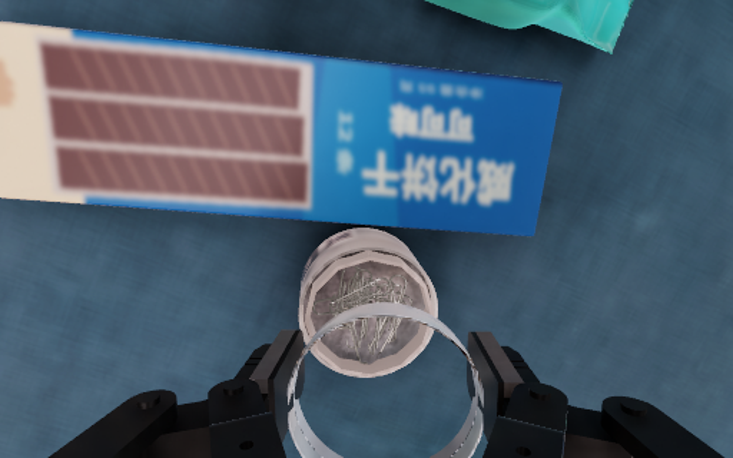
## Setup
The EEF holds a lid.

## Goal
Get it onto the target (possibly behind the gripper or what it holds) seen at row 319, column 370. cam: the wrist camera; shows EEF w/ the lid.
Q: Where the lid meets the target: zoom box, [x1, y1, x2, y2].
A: [270, 148, 580, 458]
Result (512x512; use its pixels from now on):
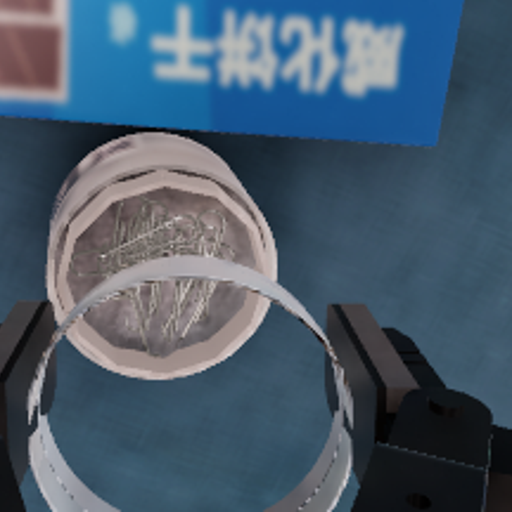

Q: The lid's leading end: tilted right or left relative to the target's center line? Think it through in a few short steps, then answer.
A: Leading end at (188,395)
10 mm back along its center line: (189,423)
If it were straight, that would be at (196,427)
The difference has a component of 6.6 px left
At about 5.52 px/mm, that's 6.6 / 5.52 = 1.2 mm
Its tail end leans asin(1.2 / 10) = 7° that way, so its leading end points right
So: Right

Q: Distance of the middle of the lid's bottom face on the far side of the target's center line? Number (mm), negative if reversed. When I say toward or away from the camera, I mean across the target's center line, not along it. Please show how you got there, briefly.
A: Leading end at (188,395), target at (165,283)
Gap along the axis ≈ 33.1 mm
Pushed straight on, it lands at (168,316)
Its miss has a component of 32.7 px farther from the camera
Scale that way ≈ 3.83 px/mm
Offset = 32.7 / 3.83 = 8.5 mm
So: +8.5

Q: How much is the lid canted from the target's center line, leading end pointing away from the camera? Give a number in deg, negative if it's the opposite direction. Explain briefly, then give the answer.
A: Leading end at (188,395)
10 mm back along its center line: (189,423)
If it were straight, that would be at (196,427)
The difference has a component of 5.5 px closer to the camera
At about 4.77 px/mm, that's 5.5 / 4.77 = 1.2 mm
Its tail end leans asin(1.2 / 10) = 7° that way, so its leading end points farther from the camera
So: +7
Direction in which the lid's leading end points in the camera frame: [0.04, -0.15, 0.99]
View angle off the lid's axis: 28°
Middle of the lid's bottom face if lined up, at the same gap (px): (185,356)
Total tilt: 10°
